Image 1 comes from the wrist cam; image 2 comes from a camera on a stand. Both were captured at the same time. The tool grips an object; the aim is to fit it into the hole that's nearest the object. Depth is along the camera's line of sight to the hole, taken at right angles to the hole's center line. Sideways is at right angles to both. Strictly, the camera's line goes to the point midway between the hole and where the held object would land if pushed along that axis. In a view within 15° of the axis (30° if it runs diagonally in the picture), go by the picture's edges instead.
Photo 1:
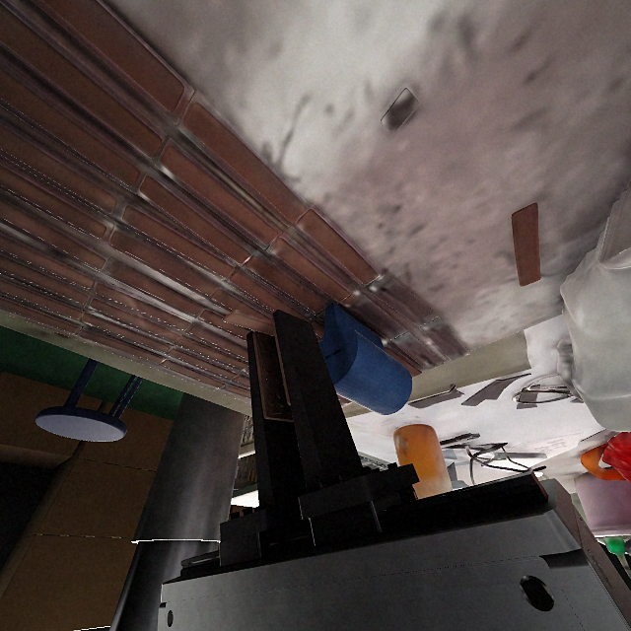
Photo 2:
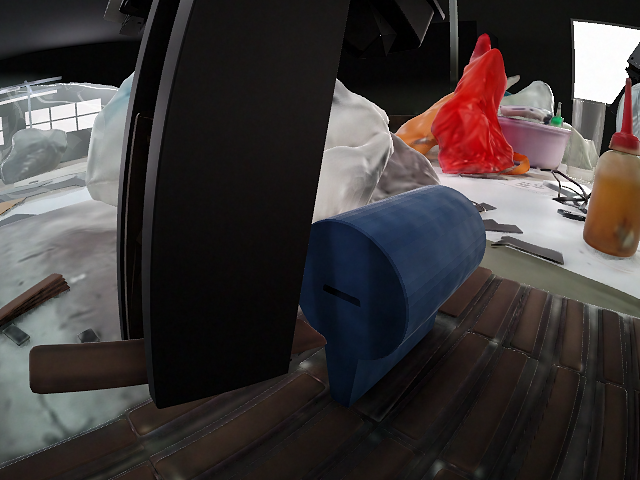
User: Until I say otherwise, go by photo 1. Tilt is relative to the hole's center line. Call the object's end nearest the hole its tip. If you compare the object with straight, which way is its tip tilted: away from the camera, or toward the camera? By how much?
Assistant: Away from the camera, 15 degrees
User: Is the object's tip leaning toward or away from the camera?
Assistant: It's leaning away from the camera.
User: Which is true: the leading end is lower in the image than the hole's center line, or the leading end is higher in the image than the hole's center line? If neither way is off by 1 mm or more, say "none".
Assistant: higher
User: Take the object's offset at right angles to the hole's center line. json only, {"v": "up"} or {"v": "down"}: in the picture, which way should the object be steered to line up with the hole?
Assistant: {"v": "down"}
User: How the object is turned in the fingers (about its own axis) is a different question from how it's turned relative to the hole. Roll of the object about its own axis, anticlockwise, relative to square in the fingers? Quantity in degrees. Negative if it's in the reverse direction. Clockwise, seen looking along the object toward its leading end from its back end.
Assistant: -9
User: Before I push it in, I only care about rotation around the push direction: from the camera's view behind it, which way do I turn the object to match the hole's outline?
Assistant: Counterclockwise
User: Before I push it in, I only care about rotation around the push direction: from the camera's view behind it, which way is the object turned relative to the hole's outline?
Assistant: Clockwise
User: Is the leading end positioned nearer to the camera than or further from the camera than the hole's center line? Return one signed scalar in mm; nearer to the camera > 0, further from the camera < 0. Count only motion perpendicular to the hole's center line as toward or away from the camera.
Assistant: -4
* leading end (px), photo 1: (316, 342)
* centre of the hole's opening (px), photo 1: (332, 354)
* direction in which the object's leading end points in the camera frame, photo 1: [0.63, 0.27, 0.73]
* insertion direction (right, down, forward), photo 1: [0.71, 0.48, 0.52]
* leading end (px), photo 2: (313, 329)
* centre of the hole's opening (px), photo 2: (341, 294)
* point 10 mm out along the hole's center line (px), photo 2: (315, 309)
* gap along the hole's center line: 12 mm
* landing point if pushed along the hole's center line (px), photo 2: (345, 309)
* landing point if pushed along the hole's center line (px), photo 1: (330, 350)
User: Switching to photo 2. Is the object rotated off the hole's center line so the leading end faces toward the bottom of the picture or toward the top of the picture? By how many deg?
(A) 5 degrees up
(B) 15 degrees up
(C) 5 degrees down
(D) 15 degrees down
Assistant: D
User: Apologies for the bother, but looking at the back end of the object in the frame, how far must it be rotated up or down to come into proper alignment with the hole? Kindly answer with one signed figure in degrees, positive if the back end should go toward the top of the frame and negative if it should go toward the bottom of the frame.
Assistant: -15°
